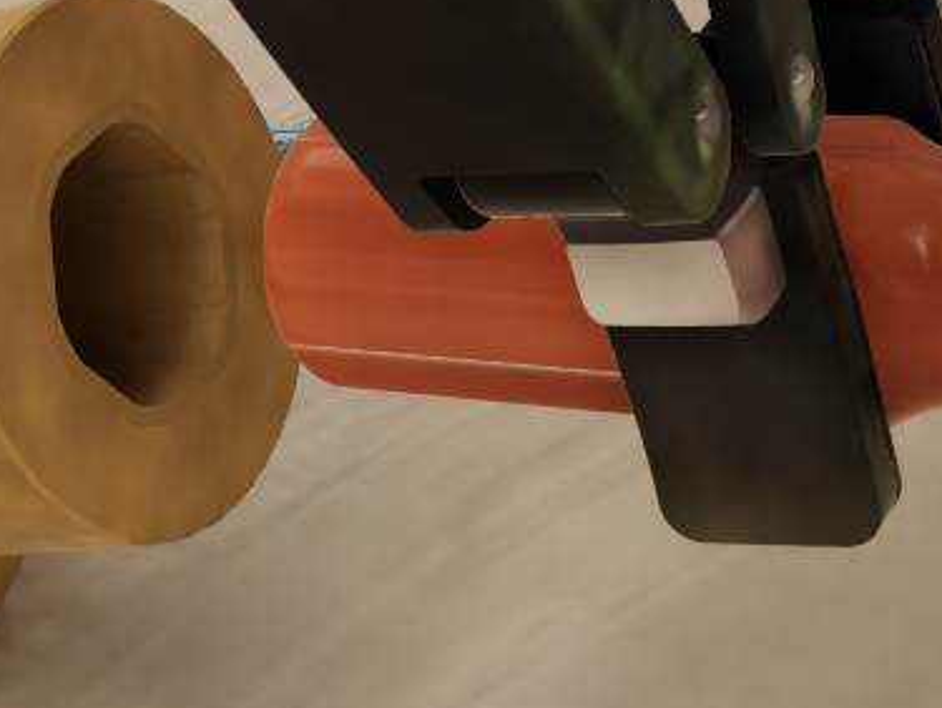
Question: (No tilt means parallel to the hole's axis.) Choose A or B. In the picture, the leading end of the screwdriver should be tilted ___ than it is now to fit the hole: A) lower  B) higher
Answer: A

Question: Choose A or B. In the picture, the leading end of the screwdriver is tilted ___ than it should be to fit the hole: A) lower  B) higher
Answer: B

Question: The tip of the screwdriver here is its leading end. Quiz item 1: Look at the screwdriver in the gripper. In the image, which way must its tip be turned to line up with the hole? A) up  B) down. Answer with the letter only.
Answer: B

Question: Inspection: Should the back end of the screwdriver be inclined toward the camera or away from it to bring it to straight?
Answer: The back end should be inclined 5.5° toward the camera.

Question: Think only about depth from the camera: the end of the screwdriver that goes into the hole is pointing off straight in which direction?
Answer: Toward the camera

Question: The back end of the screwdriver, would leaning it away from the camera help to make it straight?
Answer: No
